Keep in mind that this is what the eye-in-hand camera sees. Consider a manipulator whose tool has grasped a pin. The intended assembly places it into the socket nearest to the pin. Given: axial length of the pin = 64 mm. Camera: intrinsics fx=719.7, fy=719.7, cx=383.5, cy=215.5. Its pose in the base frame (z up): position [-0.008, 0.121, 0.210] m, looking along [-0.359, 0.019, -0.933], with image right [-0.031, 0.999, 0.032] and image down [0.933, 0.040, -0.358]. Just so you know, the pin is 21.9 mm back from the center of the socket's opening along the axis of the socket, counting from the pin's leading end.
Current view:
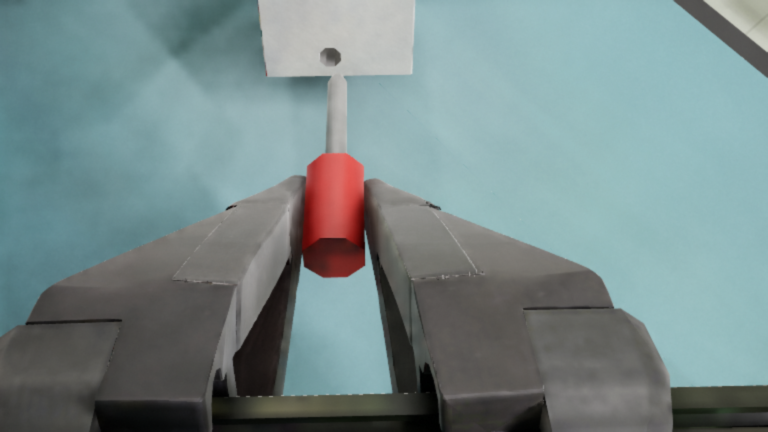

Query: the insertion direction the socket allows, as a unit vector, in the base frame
[-0.91, -0.06, -0.42]
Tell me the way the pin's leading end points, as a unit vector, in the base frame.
[-0.92, -0.05, -0.38]
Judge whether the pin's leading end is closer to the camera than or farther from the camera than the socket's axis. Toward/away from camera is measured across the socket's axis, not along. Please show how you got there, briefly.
Leading end at [337, 76], socket at [330, 57]
Gap along the axis ≈ 21.9 mm
Pushed straight in, it lands at [337, 34]
Its miss has a component of 23.3 px closer to the camera
Scale that way ≈ 2.99 px/mm
Offset = 23.3 / 2.99 = 7.8 mm
So: closer
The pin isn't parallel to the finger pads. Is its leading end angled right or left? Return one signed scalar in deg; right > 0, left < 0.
0
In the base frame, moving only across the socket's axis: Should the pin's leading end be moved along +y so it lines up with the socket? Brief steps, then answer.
Move right ≈ -2.2 mm, along [-0.05, 1.00, -0.04]
Move farther from the camera ≈ 7.8 mm, along [0.42, -0.01, -0.91]
y: -2.2 × 1.0 + 7.8 × -0.01 = -2.3 mm
So: no
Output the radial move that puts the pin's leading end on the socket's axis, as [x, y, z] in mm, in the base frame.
[3.4, -2.3, -7.0]
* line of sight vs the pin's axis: 36 degrees
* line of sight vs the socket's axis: 32 degrees
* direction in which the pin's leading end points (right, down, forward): [-0.03, -0.73, 0.68]
